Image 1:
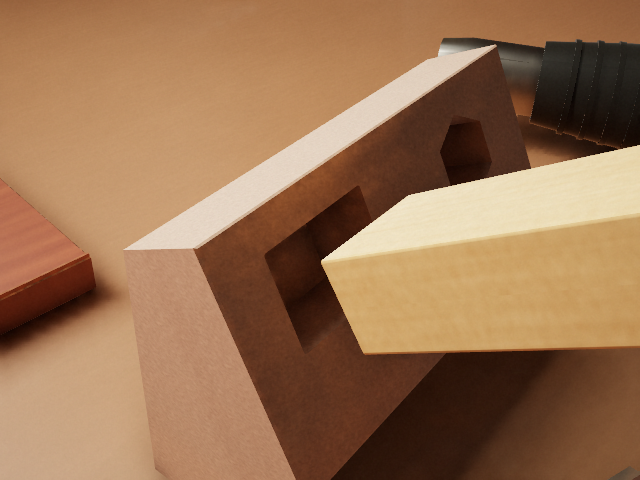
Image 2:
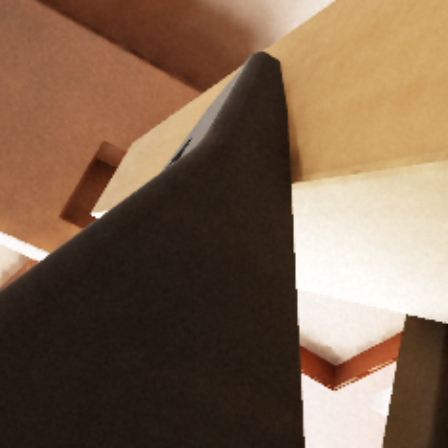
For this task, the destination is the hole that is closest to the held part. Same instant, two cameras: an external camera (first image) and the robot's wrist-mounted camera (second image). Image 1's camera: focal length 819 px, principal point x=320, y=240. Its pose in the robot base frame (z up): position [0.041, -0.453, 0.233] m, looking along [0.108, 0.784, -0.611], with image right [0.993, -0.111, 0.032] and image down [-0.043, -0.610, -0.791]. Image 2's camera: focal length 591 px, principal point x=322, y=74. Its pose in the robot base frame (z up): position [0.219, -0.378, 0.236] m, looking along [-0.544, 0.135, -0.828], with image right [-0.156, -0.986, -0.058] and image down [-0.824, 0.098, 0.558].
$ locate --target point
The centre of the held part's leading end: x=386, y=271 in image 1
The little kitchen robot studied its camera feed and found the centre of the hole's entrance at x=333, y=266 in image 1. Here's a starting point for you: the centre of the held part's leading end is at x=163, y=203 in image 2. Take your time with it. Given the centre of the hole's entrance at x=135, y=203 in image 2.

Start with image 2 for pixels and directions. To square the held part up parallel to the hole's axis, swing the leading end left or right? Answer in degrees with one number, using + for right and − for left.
-2
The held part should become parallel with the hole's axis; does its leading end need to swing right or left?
Left
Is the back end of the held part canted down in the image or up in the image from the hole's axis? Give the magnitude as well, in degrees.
Down, 7°
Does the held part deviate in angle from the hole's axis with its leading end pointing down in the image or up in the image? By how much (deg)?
Up, 7°
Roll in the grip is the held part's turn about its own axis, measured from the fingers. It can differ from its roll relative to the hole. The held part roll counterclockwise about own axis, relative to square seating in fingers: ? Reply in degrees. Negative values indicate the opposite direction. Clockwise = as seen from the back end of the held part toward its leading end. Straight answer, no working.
-1
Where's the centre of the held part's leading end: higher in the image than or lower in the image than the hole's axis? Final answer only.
Lower
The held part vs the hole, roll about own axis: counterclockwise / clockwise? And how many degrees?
Clockwise, 1°
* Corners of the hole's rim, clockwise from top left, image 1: x=263, y=254, x=358, y=184, x=392, y=277, x=305, y=355
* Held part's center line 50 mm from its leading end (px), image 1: x=554, y=250
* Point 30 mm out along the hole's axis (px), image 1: x=417, y=266
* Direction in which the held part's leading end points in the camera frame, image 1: [-0.66, 0.12, 0.74]
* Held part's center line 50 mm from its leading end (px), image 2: x=203, y=197
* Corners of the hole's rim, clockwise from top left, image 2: x=103, y=139, x=204, y=191, x=168, y=268, x=58, y=217
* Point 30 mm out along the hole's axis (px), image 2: x=155, y=189
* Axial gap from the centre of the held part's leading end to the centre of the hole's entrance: 24.2 mm
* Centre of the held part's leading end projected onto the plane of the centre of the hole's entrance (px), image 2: x=146, y=213
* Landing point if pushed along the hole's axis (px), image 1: x=320, y=271
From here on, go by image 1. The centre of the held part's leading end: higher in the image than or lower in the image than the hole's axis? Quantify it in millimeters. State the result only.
Lower, 1.3 mm
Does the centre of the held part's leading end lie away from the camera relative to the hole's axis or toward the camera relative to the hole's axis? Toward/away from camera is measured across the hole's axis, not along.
Toward
